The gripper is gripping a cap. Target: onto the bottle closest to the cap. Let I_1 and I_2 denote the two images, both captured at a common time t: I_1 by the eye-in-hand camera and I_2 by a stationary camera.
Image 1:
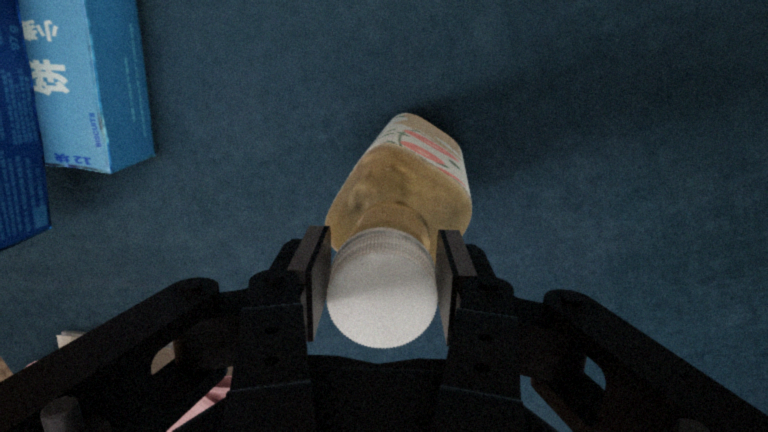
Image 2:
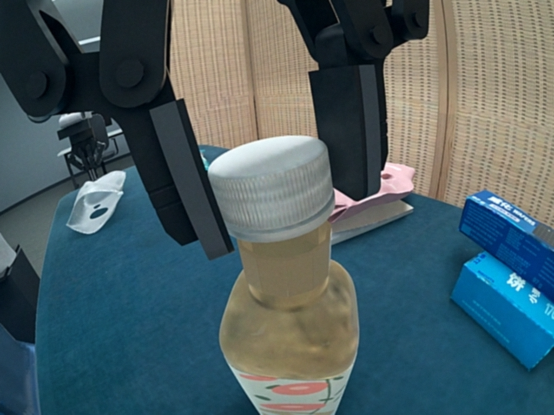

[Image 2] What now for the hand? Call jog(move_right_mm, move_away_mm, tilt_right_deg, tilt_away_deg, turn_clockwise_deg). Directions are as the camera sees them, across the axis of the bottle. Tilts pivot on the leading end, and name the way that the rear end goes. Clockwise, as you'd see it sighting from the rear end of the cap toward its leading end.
jog(1.1, -2.9, 6, 2, 0)
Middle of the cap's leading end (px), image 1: (382, 276)
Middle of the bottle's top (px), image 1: (385, 259)
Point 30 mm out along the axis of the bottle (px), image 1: (374, 299)
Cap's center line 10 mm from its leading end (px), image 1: (382, 289)
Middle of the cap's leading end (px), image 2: (277, 206)
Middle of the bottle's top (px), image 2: (283, 229)
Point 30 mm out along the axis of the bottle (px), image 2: (274, 139)
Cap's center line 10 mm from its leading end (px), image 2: (271, 178)
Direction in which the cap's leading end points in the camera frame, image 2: [0.19, 0.85, 0.50]
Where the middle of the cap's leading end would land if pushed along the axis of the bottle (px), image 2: (279, 225)
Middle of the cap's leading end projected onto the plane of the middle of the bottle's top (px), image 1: (385, 267)
